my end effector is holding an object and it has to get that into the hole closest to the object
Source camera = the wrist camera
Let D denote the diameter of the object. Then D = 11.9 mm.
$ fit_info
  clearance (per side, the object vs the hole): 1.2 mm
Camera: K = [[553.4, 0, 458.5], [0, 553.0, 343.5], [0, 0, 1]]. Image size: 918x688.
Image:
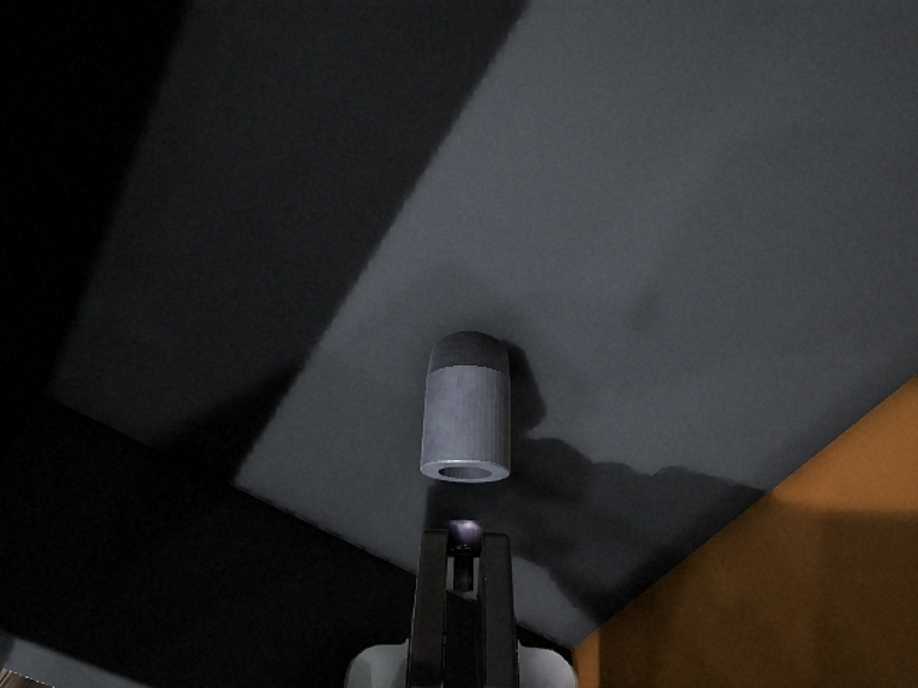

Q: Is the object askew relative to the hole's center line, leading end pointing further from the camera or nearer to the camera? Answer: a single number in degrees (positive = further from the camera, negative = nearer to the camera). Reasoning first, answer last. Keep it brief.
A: If it were straight, the object would be seen about 82° from end-on
It's seen about 79° from end-on
Its back end leans 82 - 79 = 3° nearer to the camera, so its leading end points further from the camera
So: 3
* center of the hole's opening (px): (465,473)
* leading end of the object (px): (464,523)
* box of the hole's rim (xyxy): [438, 466, 492, 478]
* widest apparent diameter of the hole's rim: 54 px
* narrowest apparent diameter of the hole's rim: 12 px
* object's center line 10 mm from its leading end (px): (463,564)
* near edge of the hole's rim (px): (465,466)
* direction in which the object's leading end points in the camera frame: [0.02, -0.88, 0.48]
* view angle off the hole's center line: 77°
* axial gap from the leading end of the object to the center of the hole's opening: 12.4 mm
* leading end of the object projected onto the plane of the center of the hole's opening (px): (465,475)
